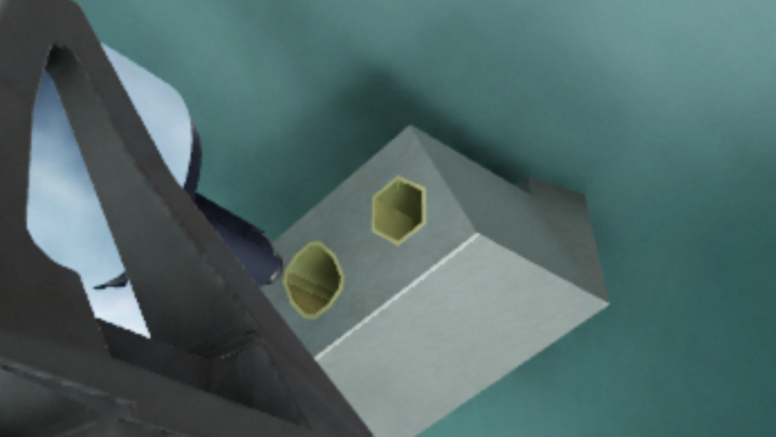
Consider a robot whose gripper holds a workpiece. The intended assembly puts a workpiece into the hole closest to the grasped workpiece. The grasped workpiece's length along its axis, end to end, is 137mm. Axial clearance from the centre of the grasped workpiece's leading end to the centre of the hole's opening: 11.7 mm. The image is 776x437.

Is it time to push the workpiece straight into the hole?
Not yet. Tilt the workpiece's rear end 4 degrees toward the bottom of the picture, pivoting on its leading end. Move the workpiece 1.6 mm toward the top of the picture and 1.9 mm further from the camera. Then guide it straight in.
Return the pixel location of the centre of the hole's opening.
[312, 279]
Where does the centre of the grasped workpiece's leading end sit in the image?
[276, 272]
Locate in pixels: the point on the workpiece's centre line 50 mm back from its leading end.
[90, 167]
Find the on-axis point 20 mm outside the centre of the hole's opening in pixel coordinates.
[244, 248]
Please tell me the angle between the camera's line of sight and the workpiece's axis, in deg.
46 degrees
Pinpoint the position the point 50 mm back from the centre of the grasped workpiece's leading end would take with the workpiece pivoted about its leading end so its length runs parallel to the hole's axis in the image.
[82, 184]
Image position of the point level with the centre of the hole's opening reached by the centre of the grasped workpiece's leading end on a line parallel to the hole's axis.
[316, 289]
